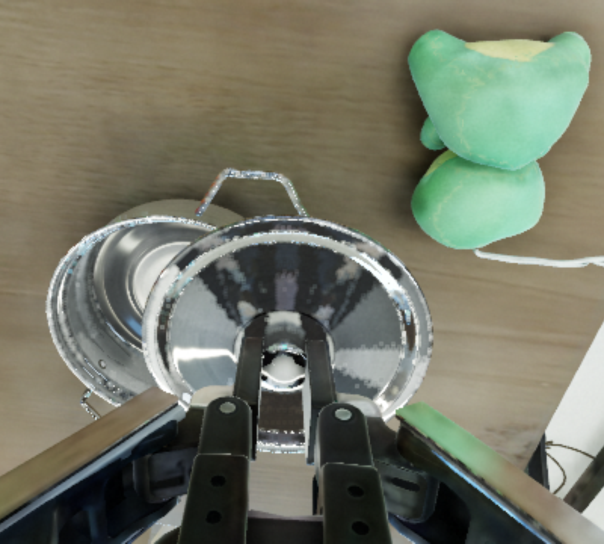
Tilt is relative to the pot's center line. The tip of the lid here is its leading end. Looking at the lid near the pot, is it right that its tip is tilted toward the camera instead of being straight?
No
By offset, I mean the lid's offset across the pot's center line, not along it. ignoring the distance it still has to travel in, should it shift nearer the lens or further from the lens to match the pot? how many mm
further from the lens, 14.3 mm
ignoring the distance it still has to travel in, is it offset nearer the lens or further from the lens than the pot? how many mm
nearer the lens, 14.3 mm
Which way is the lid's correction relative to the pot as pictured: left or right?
Left
